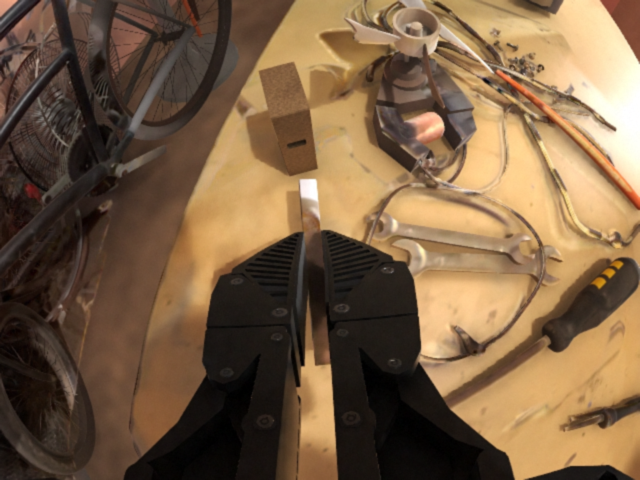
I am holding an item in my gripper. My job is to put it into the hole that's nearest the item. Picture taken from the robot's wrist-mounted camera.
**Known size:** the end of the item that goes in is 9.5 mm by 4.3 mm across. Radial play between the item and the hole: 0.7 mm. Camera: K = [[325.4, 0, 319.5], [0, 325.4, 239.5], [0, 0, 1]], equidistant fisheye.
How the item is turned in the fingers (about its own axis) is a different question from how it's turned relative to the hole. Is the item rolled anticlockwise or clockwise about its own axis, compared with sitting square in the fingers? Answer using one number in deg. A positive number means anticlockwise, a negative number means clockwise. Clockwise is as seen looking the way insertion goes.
-8
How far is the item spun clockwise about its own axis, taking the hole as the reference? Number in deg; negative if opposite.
10
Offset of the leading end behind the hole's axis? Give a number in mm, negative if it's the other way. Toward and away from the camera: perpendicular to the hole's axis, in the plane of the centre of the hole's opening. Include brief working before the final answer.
Leading end at [307, 180], hole at [296, 144]
Gap along the axis ≈ 20.4 mm
Pushed straight in, it lands at [298, 149]
Its miss has a component of 5.8 px away from the viewer
Scale that way ≈ 0.91 px/mm
Offset = 5.8 / 0.91 = 6.4 mm
So: 6.4
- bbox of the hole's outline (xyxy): [286, 139, 306, 149]
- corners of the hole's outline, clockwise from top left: [286, 144], [305, 139], [306, 144], [288, 149]
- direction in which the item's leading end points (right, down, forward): [-0.09, -0.97, 0.24]
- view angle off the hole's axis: 58°
